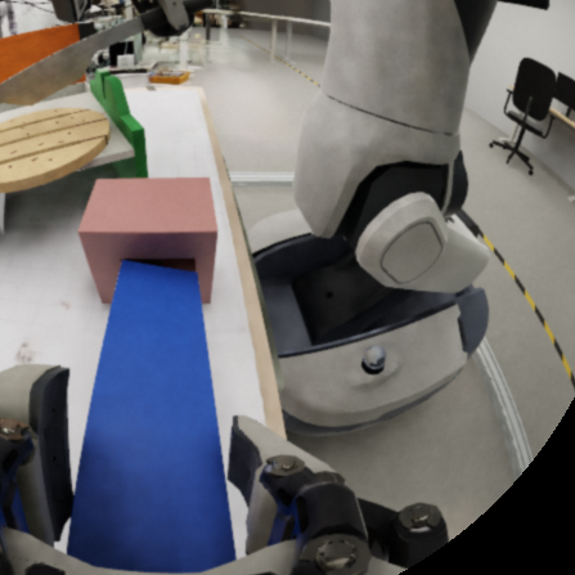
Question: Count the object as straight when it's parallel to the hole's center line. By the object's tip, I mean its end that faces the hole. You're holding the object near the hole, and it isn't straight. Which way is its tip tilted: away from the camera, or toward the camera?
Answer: away
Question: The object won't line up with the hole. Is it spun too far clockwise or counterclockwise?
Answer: It's spun 13° too far clockwise.
